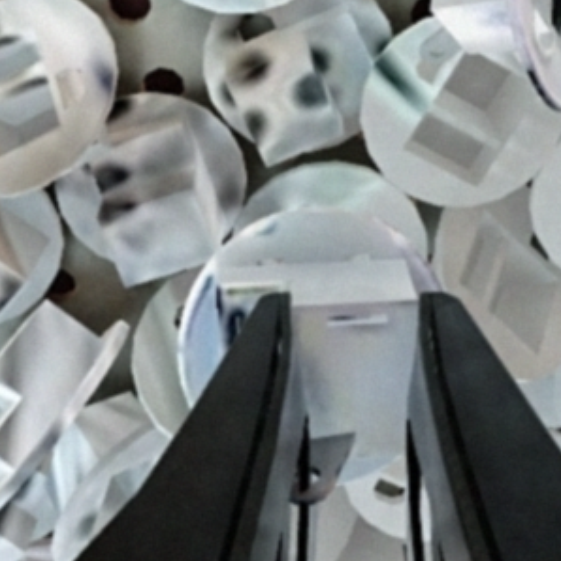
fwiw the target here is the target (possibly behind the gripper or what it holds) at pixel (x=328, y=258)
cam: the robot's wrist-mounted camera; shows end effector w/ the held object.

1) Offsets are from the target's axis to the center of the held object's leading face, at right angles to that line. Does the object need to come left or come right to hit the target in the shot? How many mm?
Right, 2.8 mm
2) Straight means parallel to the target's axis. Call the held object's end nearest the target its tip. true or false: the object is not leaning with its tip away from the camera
false
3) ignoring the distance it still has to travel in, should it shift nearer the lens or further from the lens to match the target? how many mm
further from the lens, 10.6 mm
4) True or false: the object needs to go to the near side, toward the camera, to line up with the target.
False
